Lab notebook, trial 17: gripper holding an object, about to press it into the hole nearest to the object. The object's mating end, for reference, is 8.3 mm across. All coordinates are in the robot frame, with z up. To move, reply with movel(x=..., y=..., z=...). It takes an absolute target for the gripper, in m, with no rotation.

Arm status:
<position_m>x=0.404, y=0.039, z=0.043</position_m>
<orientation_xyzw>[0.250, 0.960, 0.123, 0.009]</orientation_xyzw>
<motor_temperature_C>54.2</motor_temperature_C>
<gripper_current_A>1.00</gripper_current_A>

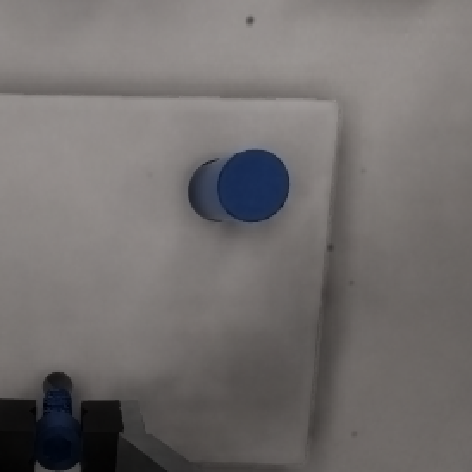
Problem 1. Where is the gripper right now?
x=0.404, y=0.039, z=0.043

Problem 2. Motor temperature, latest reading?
54.2 C
